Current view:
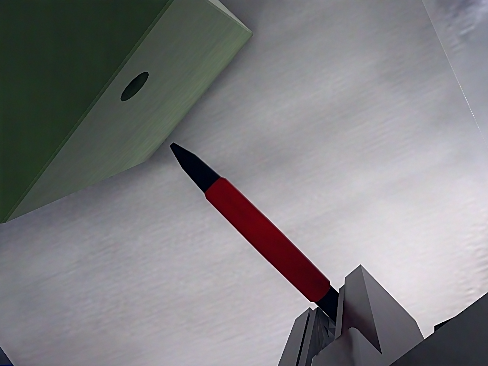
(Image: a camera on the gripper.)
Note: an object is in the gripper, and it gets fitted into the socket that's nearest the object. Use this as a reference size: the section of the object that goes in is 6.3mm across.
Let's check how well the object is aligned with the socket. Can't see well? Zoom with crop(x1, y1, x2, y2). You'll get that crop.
crop(50, 0, 350, 300)
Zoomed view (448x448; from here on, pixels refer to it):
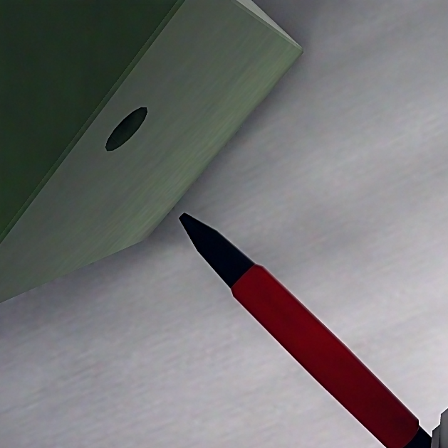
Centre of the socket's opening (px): (126, 129)
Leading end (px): (181, 215)
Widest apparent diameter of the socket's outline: 59 px
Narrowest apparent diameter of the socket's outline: 18 px
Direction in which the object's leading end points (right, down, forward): [-0.71, -0.70, 0.00]
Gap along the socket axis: 14.3 mm
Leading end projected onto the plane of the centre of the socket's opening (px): (106, 145)
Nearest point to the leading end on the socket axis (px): (200, 198)
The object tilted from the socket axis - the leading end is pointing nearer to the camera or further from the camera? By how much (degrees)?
Further, 1 deg
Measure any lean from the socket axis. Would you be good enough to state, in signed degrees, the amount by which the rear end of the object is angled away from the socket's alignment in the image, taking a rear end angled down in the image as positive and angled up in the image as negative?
+2°
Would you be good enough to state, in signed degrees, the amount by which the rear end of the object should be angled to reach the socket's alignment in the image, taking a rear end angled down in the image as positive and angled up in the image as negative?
-2°
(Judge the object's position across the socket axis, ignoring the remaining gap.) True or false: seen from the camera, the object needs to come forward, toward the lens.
False
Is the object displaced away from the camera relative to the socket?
No
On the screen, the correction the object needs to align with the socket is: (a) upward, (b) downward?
(a) upward
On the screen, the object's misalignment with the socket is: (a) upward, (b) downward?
(b) downward
